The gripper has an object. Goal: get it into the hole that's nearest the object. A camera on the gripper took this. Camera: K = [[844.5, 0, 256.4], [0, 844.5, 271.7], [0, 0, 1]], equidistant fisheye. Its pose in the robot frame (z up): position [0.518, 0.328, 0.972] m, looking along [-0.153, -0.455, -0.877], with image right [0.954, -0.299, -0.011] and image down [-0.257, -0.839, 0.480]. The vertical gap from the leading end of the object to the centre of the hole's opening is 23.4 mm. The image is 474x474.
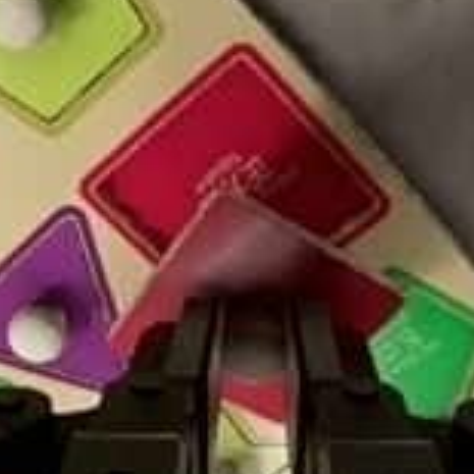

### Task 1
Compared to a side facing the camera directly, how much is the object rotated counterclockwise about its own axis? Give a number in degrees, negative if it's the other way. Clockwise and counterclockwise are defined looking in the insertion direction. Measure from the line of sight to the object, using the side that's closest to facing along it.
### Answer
-33
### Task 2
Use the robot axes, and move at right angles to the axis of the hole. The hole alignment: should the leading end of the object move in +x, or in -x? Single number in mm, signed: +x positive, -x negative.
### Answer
-0.2
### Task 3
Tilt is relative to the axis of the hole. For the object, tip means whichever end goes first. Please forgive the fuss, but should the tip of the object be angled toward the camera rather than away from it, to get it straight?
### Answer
No
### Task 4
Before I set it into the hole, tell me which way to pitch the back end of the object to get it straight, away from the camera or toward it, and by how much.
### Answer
Toward the camera by 9°
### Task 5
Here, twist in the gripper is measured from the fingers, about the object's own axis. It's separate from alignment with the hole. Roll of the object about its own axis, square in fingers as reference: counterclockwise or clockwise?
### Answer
clockwise
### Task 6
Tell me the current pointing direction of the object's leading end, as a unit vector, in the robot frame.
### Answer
[0.04, 0.15, -0.99]
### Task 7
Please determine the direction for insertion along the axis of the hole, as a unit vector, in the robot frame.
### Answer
[0.00, 0.00, -1.00]
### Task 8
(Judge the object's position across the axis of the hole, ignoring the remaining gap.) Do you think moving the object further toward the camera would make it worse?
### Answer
No
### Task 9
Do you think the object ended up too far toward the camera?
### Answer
No
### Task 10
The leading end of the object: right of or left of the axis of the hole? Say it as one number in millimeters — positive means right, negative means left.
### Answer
5.2
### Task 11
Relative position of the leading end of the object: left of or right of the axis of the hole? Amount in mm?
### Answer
right, 5.2 mm
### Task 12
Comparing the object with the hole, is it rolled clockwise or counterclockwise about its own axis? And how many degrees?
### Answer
counterclockwise, 15 degrees
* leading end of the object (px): [254, 312]
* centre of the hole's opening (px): [234, 196]
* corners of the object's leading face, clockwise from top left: [220, 181], [409, 289], [282, 416], [106, 333]
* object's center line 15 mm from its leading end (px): [253, 366]
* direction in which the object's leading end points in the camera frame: [0.01, -0.61, 0.79]
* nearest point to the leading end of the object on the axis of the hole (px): [229, 247]
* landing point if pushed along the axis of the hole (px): [255, 255]
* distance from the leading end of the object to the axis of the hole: 14.5 mm
